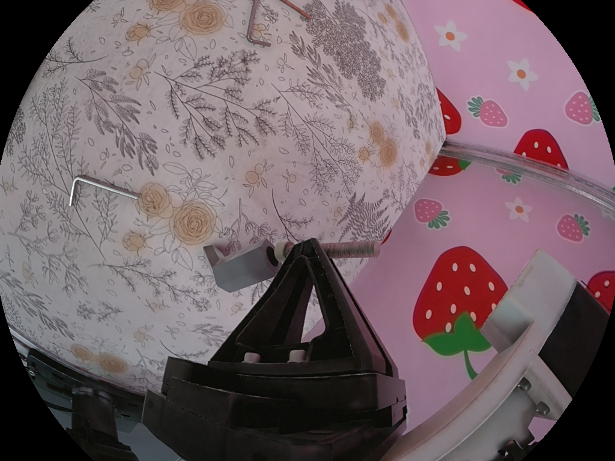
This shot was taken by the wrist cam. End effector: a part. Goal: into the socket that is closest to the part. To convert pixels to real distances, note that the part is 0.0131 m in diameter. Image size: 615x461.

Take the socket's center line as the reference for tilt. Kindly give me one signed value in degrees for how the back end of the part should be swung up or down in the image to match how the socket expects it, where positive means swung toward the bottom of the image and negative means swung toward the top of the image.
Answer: -15°
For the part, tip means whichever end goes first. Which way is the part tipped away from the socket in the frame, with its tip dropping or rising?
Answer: rising
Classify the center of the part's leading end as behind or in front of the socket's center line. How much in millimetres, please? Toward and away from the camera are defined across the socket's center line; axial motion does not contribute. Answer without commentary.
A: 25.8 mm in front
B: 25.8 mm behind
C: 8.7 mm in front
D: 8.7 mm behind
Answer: C
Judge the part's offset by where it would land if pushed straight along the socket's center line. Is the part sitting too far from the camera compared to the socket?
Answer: No
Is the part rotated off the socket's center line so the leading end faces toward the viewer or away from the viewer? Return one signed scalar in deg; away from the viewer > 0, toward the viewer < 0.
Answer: 25
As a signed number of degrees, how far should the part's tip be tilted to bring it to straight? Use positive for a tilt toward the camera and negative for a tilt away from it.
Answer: +25°
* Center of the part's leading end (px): [281, 251]
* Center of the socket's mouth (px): [272, 256]
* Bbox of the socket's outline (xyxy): [266, 245, 278, 266]
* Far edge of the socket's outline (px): [276, 254]
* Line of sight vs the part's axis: 46°
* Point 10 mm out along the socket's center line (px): [285, 251]
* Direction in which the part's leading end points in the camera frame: [-0.79, 0.08, 0.60]
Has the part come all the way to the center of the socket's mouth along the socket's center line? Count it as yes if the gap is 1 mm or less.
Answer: No
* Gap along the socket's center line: 10.7 mm
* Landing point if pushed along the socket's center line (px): [267, 257]
